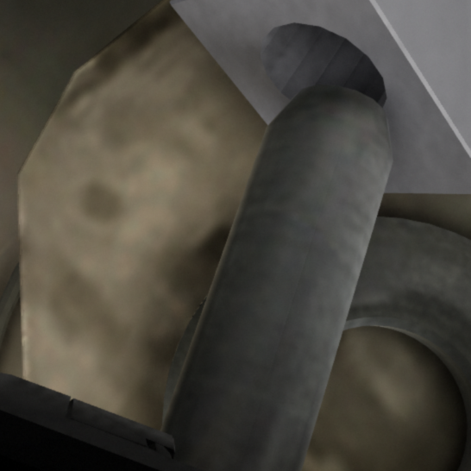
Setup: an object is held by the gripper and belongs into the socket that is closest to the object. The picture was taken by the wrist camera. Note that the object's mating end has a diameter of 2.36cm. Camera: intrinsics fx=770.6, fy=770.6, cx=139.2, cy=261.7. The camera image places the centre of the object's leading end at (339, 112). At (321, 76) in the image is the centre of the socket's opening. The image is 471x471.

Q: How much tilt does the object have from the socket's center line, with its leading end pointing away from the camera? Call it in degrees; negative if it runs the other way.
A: -2
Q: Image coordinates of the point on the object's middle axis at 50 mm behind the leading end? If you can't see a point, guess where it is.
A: (259, 360)
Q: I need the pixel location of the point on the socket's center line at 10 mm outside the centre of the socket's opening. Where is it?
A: (295, 115)
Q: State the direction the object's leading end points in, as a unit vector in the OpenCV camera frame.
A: [0.34, -0.90, 0.26]
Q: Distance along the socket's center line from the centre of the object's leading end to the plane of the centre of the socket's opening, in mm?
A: 4.7 mm
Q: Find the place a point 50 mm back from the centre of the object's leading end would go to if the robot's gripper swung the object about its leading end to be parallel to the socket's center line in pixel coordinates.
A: (201, 329)
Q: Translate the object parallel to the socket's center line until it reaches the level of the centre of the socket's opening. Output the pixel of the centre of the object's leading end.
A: (350, 94)
